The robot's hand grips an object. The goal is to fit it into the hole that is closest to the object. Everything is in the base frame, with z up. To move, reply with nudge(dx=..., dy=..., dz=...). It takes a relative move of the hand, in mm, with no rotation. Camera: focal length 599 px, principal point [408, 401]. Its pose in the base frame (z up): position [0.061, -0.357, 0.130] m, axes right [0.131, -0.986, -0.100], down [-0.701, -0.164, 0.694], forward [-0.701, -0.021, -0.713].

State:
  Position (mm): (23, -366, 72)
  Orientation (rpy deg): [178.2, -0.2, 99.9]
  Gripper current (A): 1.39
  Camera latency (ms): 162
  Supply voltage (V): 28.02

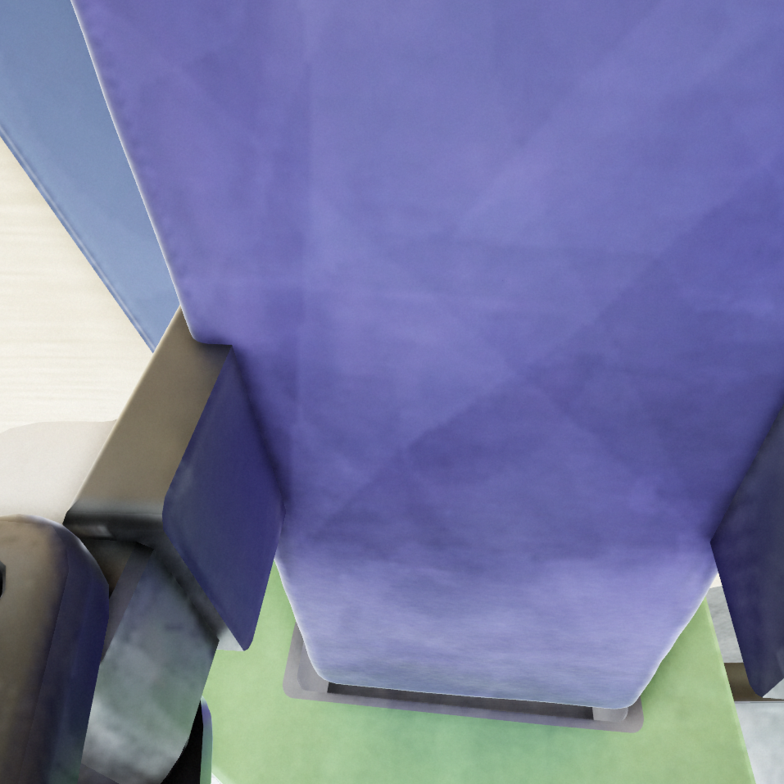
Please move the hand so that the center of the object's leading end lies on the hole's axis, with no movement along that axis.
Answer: nudge(dx=0, dy=2, dz=-2)
